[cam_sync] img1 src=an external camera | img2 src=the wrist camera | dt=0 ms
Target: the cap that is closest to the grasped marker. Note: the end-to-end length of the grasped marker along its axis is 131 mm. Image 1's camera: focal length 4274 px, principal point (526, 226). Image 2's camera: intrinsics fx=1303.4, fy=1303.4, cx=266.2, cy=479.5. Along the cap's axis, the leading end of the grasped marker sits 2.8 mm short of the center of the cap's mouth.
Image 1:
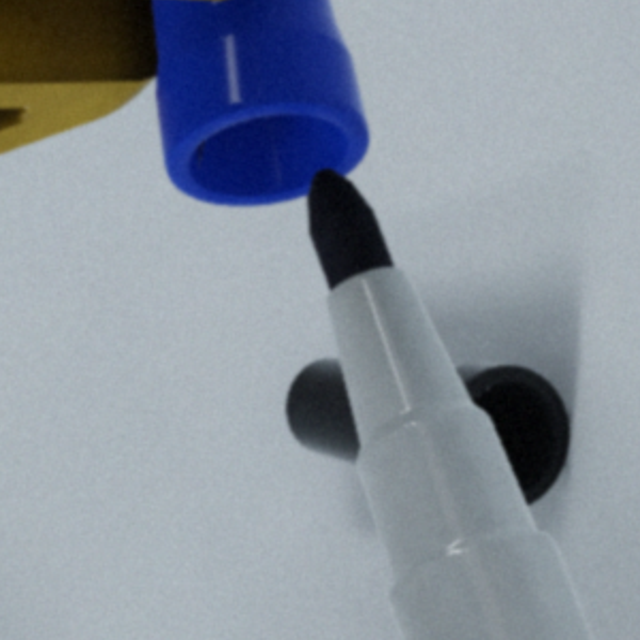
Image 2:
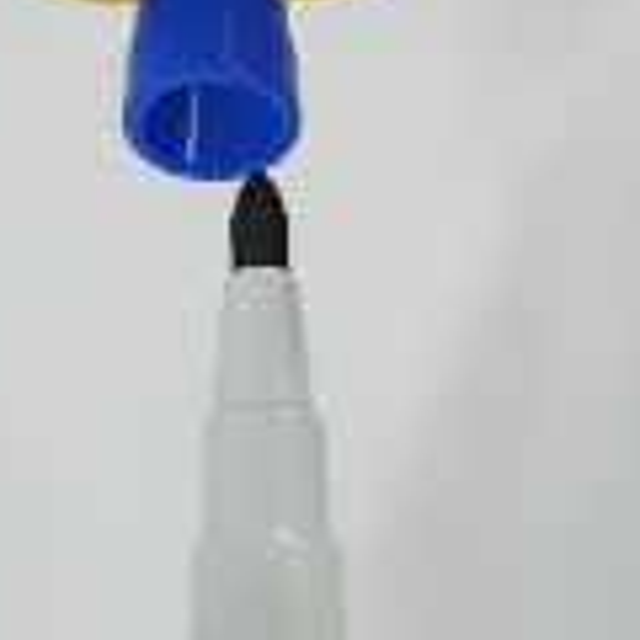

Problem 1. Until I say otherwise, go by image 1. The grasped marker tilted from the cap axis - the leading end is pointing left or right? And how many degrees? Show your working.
Leading end at (322, 171)
30 mm back along its center line: (475, 580)
If it were straight, that would be at (399, 581)
The difference has a component of 75.2 px right
At about 15.73 px/mm, that's 75.2 / 15.73 = 4.8 mm
Its tail end leans asin(4.8 / 30) = 9° that way, so its leading end points left
So: Left, 9°

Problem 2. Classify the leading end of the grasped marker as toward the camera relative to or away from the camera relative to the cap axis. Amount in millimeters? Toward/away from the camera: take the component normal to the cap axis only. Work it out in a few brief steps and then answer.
Image 1: leading end at (322, 171), cap at (268, 157)
Image 2: leading end at (258, 172), cap at (212, 130)
Let g be the gap along the axis, d the offset away from image 1's camera, and s the offset to the right in image 1
s ≈ 3.3 mm
In image 1 it looks 1.6 mm out along the axis: 0.87 g + 0.49 d = 1.6
In image 2 it looks 3.5 mm across the axis (right is positive): -0.77 d + 0.64 s = 3.5
Solving: g = 2.9 mm, d = -1.8 mm
So: Toward, 1.8 mm

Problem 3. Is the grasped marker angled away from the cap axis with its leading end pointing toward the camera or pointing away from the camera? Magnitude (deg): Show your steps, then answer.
If it were straight, the grasped marker would be seen about 61° from end-on
It's seen about 69° from end-on
Its tail end leans 69 - 61 = 8° away from the camera, so its leading end points toward the camera
So: Toward, 8°
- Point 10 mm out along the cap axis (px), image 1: (292, 287)
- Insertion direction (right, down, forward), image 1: [-0.18, -0.87, 0.46]
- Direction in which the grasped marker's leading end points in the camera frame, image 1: [-0.34, -0.88, 0.34]
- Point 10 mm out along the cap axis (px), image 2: (212, 242)
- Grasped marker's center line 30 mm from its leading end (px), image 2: (265, 560)
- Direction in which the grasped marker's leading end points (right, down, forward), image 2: [-0.02, -0.98, 0.19]
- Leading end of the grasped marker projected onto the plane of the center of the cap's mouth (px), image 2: (257, 142)
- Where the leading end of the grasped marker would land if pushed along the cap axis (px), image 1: (315, 135)

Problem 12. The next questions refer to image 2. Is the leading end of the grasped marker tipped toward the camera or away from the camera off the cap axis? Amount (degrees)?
Toward, 12°

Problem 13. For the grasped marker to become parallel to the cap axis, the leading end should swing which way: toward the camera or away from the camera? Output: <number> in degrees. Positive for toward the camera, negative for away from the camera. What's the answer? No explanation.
-12
